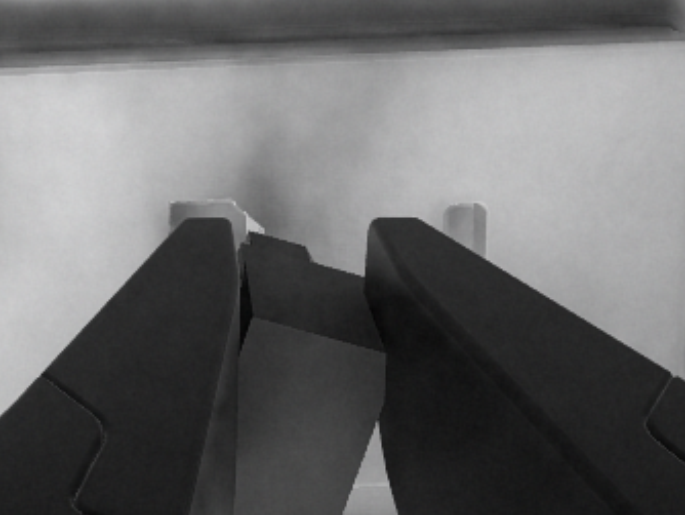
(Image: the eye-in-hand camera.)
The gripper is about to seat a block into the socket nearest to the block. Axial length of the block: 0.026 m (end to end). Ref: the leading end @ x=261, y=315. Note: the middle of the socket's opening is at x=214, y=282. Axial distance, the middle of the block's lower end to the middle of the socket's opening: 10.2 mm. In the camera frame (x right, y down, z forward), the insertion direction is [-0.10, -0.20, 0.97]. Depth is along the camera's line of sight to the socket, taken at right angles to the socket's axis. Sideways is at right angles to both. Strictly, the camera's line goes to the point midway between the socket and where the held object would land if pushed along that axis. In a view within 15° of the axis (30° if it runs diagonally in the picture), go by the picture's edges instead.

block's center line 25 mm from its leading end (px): x=284, y=446
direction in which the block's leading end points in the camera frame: [0.01, -0.24, 0.97]
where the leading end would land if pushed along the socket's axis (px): x=244, y=279
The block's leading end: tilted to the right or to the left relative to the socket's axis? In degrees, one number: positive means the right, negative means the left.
+7
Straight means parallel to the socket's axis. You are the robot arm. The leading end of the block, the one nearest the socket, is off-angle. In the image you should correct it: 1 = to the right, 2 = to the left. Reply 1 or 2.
2
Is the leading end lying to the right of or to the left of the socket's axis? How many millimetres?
right, 3.0 mm
